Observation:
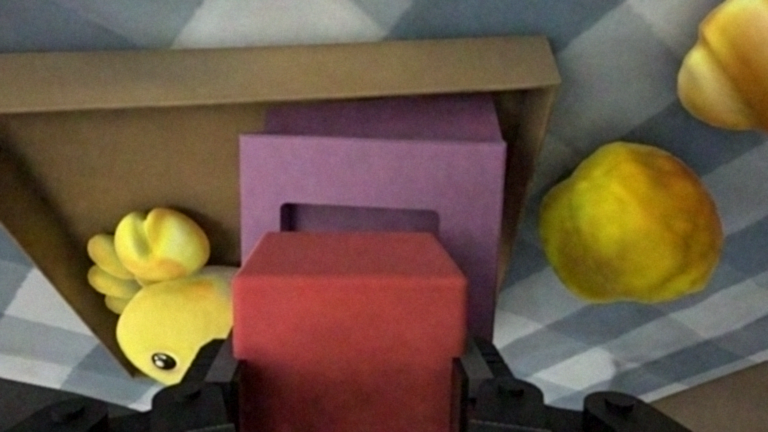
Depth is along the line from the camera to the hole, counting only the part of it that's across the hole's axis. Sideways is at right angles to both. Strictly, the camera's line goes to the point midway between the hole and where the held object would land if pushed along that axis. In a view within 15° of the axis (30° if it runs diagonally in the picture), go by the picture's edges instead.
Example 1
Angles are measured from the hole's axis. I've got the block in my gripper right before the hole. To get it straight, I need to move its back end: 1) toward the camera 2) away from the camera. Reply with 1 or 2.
2
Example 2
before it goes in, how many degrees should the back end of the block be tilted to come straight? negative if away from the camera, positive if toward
-6°
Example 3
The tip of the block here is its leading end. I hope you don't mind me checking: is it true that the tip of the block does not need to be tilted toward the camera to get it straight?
No
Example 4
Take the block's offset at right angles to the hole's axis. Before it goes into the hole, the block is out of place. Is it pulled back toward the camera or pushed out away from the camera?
Pushed out
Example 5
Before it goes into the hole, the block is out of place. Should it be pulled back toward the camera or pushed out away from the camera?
Pulled back
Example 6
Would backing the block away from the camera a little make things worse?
Yes
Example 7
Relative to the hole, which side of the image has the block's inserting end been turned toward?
Left
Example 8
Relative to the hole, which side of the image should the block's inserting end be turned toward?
Right
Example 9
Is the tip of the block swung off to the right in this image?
No.
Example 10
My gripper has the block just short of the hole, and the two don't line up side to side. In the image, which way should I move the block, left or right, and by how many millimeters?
Left, 2.1 mm
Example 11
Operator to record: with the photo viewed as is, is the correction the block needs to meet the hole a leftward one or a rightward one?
Leftward
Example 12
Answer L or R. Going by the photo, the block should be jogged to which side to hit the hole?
L
